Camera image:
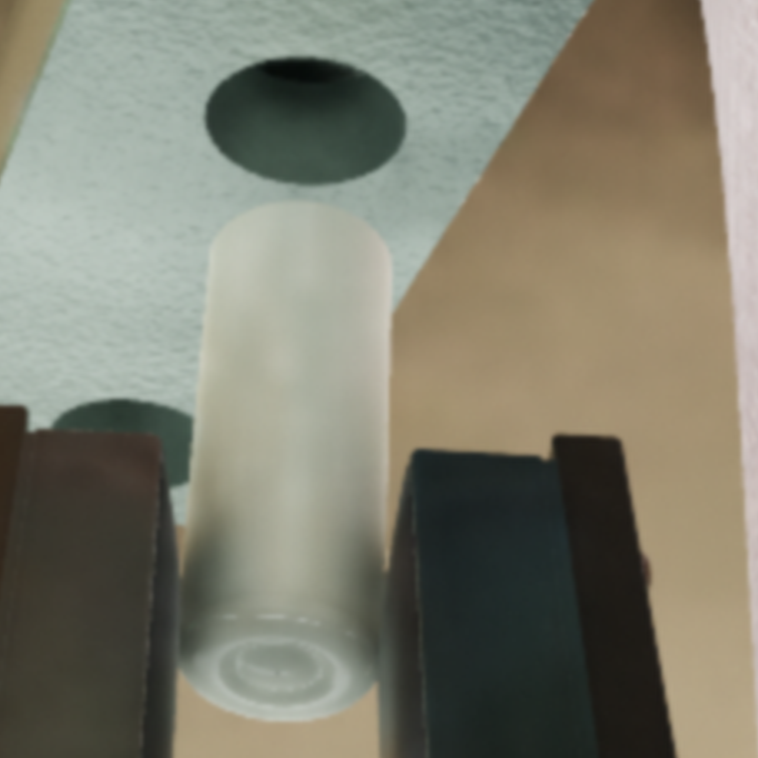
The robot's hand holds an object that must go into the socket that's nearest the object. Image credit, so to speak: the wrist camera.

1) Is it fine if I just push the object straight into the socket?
No. Swing the object's rear end 5 degrees away from the viewer, pivoting on its leading end. Move the object 1.7 mm toward the viewer. Then guide it straight in.
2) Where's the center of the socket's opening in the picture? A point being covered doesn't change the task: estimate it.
[305, 123]
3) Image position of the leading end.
[300, 259]
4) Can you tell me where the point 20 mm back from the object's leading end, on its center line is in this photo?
[289, 455]
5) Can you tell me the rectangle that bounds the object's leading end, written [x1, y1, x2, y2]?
[211, 198, 390, 317]
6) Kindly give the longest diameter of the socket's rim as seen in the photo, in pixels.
202
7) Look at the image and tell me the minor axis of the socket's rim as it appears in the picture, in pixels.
127
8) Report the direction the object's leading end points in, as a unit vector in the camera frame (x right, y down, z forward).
[0.07, -0.65, 0.75]
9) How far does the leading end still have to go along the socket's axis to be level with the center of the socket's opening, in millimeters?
13.3 mm
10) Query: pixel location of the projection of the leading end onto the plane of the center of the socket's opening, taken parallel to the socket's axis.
[308, 135]
